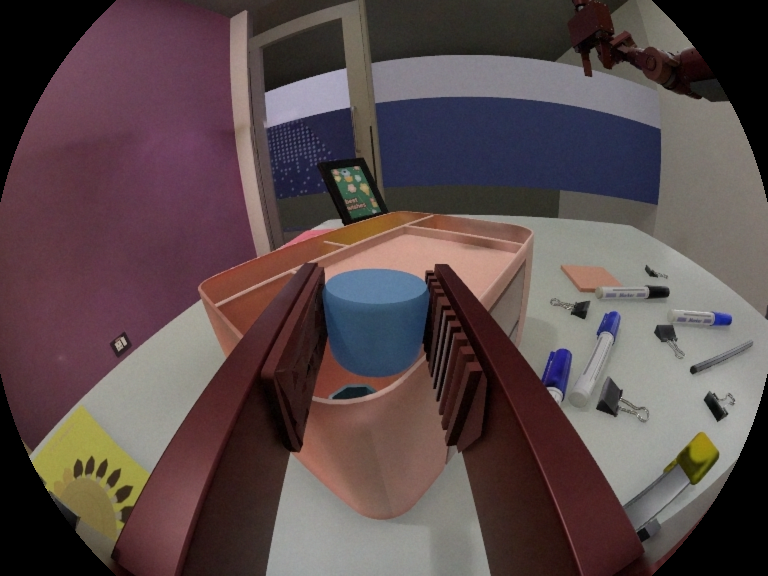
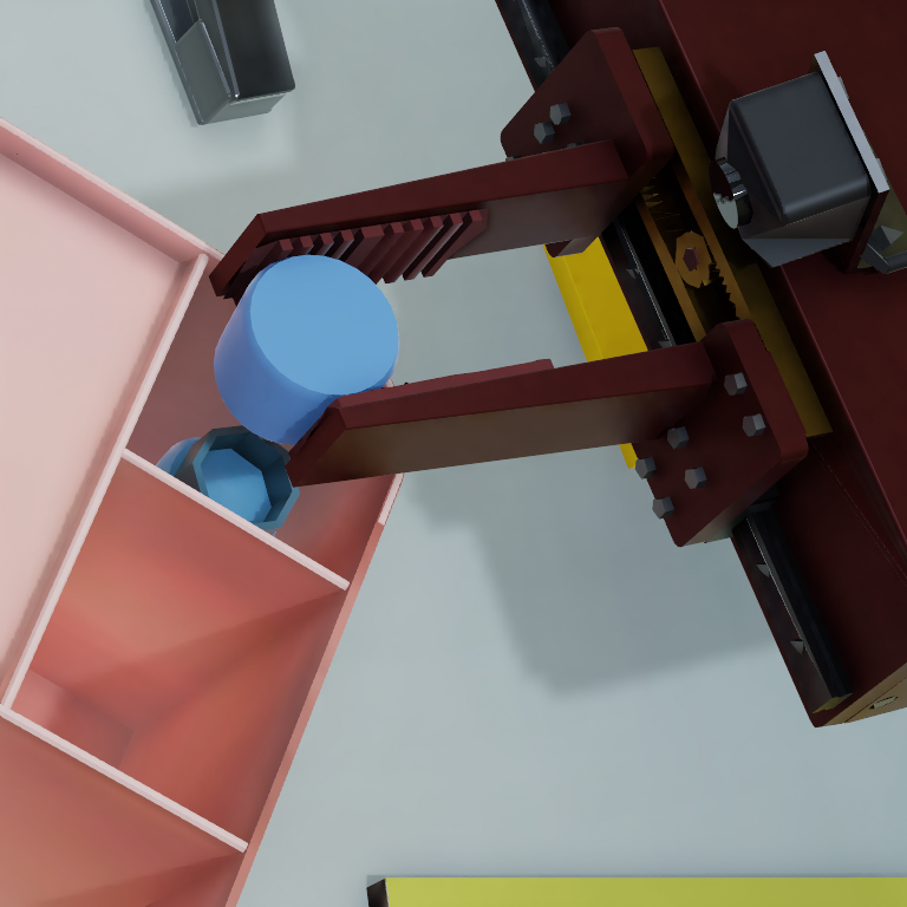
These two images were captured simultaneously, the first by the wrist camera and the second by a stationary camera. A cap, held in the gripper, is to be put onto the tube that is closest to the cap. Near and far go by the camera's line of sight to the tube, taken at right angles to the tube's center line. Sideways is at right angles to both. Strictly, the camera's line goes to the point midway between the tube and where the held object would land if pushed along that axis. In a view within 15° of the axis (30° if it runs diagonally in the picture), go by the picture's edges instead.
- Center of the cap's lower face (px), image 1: [375, 351]
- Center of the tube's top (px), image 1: [354, 404]
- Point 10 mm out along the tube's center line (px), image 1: [349, 384]
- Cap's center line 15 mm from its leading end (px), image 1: [376, 304]
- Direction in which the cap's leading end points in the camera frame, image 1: [-0.02, 0.93, 0.35]
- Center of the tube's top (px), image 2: [246, 478]
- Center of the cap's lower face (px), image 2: [282, 381]
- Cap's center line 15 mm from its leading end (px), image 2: [312, 340]
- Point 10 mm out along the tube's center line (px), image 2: [272, 458]
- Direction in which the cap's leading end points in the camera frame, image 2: [-0.37, 0.43, 0.82]
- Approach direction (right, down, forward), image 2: [-0.48, 0.34, 0.81]
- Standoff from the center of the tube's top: 22.3 mm
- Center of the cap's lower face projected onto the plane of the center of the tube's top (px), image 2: [225, 427]
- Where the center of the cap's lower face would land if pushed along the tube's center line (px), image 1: [382, 400]

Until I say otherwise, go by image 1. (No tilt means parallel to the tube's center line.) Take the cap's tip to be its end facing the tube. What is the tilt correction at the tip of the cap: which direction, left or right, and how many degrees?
Right, 7.2°

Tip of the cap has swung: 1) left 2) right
1

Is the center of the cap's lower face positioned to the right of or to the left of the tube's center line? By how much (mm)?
9.7 mm right

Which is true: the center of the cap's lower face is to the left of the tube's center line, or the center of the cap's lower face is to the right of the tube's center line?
Right

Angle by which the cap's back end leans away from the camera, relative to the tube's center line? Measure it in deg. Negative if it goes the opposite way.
3.9
